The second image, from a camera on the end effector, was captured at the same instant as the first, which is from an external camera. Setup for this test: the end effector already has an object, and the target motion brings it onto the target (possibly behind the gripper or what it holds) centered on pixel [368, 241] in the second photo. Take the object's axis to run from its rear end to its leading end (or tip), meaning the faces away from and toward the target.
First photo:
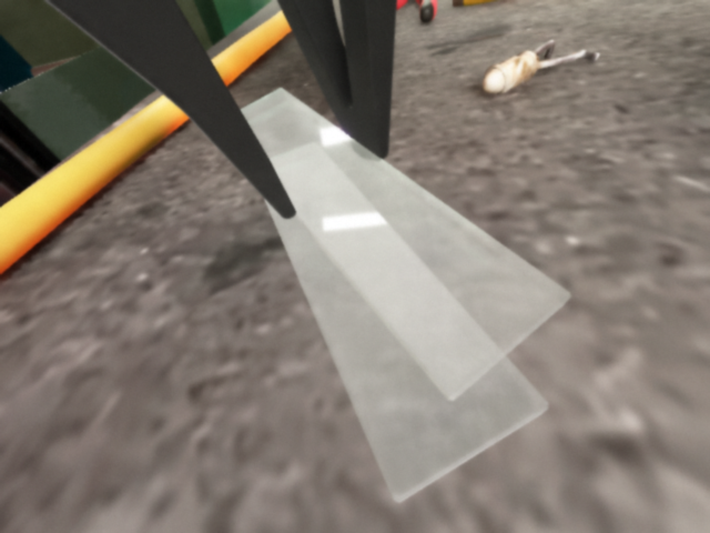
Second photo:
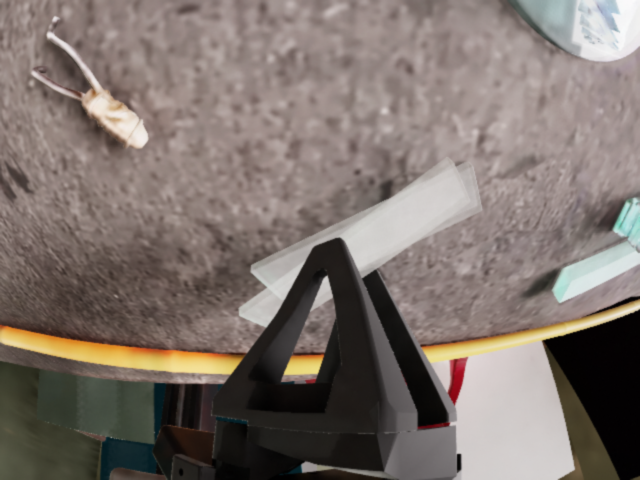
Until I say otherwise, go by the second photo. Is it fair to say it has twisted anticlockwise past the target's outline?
Yes

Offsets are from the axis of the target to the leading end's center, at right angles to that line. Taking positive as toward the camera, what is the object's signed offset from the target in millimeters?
+2.8 mm

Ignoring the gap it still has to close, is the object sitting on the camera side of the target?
Yes

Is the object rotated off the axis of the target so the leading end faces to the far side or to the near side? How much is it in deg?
near side, 4°

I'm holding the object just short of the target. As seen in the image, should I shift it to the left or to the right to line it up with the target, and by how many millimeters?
To the right, 9.9 mm

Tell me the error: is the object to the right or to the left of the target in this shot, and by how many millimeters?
To the left, 9.9 millimeters

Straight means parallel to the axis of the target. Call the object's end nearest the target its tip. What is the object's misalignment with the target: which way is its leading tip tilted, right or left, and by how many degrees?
Left, 8 degrees

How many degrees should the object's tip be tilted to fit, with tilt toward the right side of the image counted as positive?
8°
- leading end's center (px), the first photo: (334, 188)
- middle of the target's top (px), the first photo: (335, 233)
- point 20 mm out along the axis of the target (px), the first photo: (318, 170)
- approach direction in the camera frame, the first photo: [0.15, 0.65, 0.75]
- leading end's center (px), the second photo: (349, 254)
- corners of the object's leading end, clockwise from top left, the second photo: (237, 308), (447, 155), (465, 196), (276, 325)
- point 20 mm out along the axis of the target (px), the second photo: (377, 272)
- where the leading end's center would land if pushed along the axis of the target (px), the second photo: (346, 243)
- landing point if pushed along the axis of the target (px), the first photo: (340, 210)

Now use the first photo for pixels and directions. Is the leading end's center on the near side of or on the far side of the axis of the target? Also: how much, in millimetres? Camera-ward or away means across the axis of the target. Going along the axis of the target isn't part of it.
far side, 9.9 mm

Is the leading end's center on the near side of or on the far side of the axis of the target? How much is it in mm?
far side, 9.9 mm
